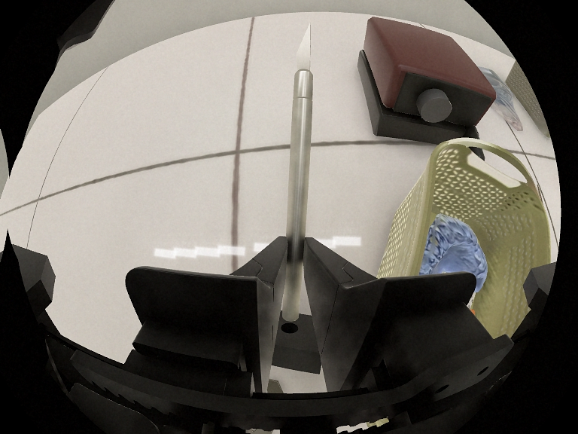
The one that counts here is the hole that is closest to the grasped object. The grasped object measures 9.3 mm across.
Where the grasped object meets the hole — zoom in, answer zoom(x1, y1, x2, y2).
zoom(240, 260, 350, 370)
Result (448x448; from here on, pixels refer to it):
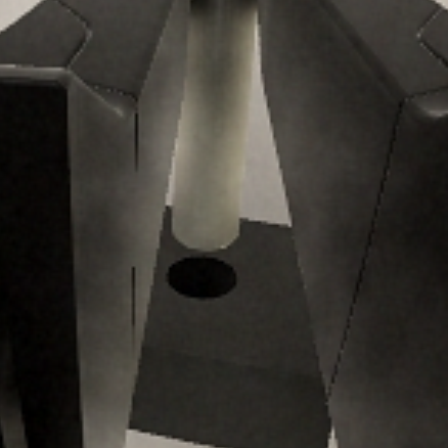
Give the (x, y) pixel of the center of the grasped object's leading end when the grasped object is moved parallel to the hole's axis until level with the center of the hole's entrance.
(201, 288)
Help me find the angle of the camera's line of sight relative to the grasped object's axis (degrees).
52.2 degrees
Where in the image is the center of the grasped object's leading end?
(204, 234)
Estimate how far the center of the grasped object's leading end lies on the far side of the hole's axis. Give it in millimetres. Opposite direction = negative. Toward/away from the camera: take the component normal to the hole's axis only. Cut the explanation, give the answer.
-2.8
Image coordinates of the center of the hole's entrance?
(202, 277)
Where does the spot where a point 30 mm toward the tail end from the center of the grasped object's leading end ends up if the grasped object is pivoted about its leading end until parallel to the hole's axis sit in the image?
(217, 45)
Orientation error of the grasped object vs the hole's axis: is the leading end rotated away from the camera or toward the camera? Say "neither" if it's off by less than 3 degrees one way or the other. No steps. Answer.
neither
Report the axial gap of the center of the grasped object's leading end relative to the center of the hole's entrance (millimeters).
10.3 mm
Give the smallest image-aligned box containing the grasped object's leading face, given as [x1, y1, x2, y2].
[171, 215, 237, 254]
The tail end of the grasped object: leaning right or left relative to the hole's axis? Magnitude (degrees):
left, 0.1 degrees
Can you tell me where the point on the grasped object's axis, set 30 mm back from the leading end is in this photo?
(217, 47)
